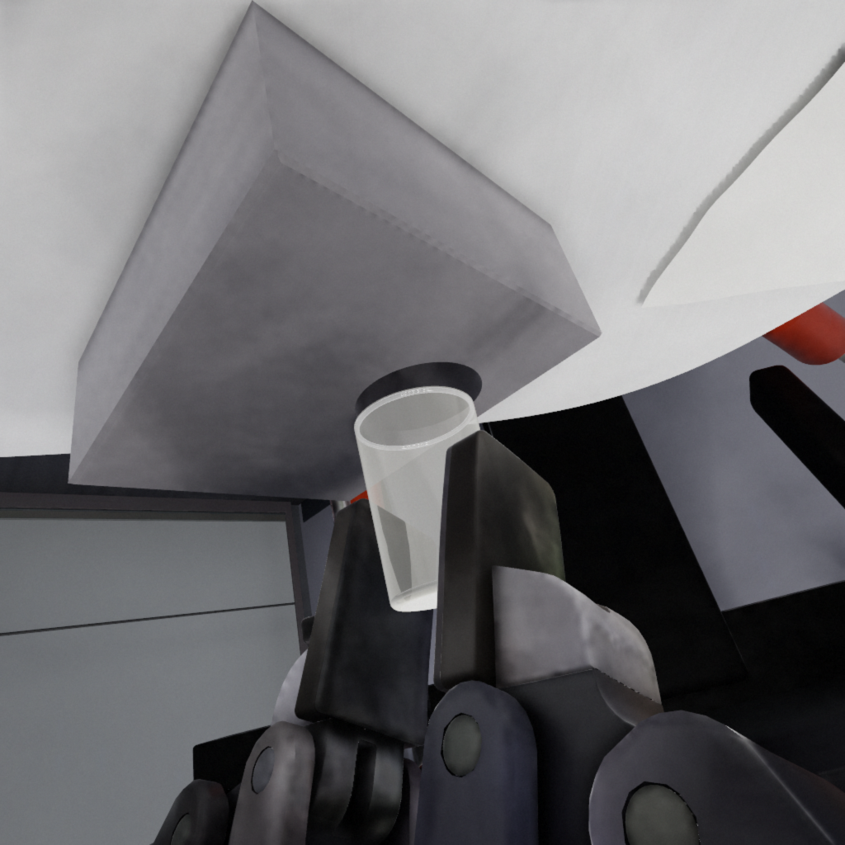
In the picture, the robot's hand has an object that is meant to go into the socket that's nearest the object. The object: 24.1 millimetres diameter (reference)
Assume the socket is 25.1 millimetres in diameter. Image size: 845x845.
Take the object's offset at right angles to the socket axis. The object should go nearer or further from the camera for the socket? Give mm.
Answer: Nearer, 3 mm.

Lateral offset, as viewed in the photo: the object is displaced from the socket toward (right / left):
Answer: Left

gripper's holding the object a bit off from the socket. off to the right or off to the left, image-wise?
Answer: to the left
